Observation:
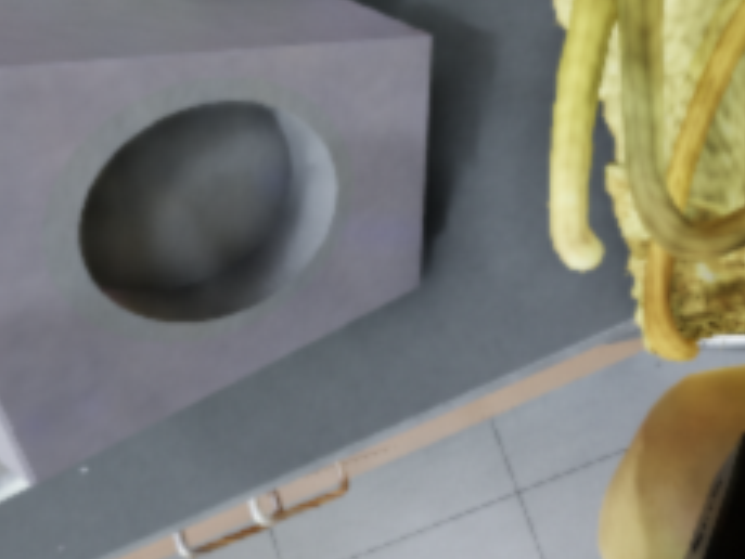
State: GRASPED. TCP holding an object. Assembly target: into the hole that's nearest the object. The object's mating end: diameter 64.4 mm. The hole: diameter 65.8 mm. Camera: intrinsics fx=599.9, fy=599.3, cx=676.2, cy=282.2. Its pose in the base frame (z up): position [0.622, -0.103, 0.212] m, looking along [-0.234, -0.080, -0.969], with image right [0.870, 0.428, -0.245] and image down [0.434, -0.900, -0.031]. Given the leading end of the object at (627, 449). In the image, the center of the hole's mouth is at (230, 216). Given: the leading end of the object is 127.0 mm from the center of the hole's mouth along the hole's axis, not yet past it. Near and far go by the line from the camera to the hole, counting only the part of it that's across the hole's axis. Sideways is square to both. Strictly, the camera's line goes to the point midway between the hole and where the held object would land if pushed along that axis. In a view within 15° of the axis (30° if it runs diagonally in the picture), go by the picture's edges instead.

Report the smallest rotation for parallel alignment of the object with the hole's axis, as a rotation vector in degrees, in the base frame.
[0, -8, 1]
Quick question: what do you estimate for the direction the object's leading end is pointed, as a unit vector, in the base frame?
[-0.99, 0.02, 0.14]
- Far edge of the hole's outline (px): (308, 262)
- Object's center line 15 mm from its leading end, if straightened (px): (685, 482)
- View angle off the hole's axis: 42°
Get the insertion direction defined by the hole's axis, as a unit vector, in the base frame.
[-1.00, 0.00, 0.00]
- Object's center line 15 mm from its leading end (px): (686, 481)
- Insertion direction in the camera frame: [-0.87, -0.43, 0.23]
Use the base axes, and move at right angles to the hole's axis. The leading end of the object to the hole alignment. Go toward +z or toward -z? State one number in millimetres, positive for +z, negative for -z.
2.9
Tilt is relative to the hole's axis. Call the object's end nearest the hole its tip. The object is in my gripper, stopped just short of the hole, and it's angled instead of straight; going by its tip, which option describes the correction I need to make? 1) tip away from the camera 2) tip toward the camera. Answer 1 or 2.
1
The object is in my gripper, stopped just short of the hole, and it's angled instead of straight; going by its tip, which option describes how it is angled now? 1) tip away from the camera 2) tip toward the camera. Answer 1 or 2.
2
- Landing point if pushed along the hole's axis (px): (239, 221)
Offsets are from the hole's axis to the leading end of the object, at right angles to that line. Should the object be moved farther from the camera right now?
No
